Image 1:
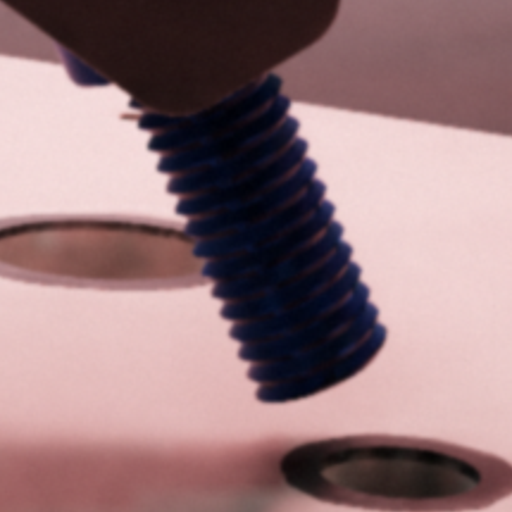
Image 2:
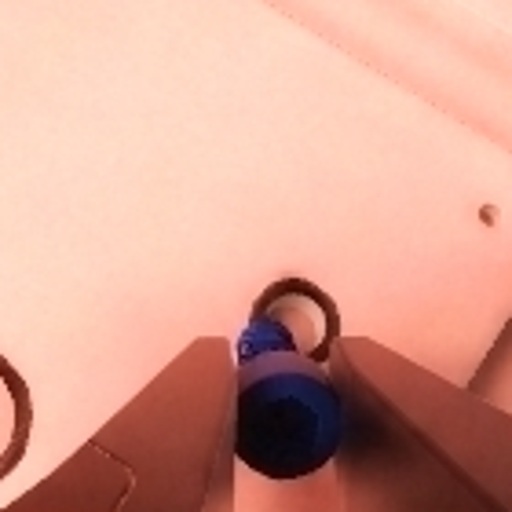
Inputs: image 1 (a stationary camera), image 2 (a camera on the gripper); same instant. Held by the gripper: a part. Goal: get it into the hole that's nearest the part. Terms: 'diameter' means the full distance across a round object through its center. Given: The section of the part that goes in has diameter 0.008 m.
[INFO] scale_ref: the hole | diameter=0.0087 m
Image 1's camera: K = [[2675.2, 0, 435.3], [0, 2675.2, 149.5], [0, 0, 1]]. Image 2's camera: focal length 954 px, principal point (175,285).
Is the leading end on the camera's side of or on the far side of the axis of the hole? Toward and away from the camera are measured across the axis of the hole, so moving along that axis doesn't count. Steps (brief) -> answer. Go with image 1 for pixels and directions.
Leading end at (323,367), hole at (399,471)
Gap along the axis ≈ 4.4 mm
Pushed straight in, it lands at (317,443)
Its miss has a component of 22.3 px away from the camera
Scale that way ≈ 5.7 px/mm
Offset = 22.3 / 5.7 = 3.9 mm
Answer: far side
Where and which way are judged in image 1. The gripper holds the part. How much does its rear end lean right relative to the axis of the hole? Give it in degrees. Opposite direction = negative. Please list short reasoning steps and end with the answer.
Leading end at (323,367)
10 mm back along its center line: (253,206)
If it were straight, that would be at (335,190)
The difference has a component of 80.0 px left
At about 18.46 px/mm, that's 80.0 / 18.46 = 4.3 mm
Its rear end leans asin(4.3 / 10) = 25° that way, so its leading end points right
Answer: -25
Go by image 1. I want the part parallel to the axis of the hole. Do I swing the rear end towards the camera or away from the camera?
away
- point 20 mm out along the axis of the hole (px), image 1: (427,108)
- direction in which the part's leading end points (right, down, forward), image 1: [0.36, 0.89, 0.26]
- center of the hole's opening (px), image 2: (294,323)
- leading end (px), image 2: (265,346)
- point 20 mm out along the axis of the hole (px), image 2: (313,297)
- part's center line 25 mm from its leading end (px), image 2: (283,417)
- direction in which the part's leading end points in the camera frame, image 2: [0.01, -0.25, 0.97]
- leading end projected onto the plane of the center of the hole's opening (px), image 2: (262,350)
